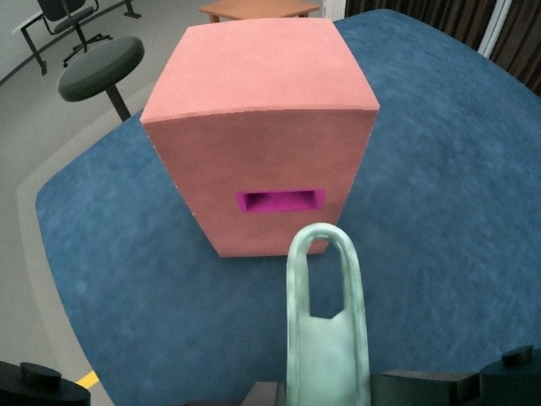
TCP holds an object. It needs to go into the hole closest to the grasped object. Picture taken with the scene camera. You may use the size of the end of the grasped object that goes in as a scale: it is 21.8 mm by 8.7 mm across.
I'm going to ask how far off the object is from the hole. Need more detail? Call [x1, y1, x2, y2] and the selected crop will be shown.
[130, 96, 440, 406]
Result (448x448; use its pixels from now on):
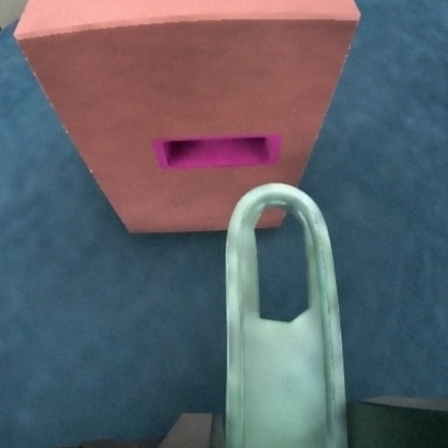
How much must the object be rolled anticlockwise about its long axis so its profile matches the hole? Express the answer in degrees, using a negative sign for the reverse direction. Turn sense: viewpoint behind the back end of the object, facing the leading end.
1
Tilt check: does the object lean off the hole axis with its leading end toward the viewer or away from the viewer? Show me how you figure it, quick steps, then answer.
Leading end at (272, 189)
30 mm back along its center line: (283, 328)
If it were straight, that would be at (286, 328)
The difference has a component of 0.5 px toward the viewer
At about 0.47 px/mm, that's 0.5 / 0.47 = 1.1 mm
Its back end leans asin(1.1 / 30) = 2° that way, so its leading end points away from the viewer
Answer: Away
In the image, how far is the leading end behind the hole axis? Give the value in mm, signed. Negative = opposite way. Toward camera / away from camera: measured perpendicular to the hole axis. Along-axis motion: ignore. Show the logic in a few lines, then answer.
Leading end at (272, 189), hole at (218, 152)
Gap along the axis ≈ 11.2 mm
Pushed straight in, it lands at (266, 146)
Its miss has a component of 1.7 px toward the viewer
Scale that way ≈ 2.18 px/mm
Offset = 1.7 / 2.18 = 0.8 mm
Answer: -0.8
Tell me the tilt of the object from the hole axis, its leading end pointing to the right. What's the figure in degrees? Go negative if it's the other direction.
1
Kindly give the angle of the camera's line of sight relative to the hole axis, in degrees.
59
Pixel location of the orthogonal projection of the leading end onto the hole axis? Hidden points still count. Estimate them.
(220, 196)
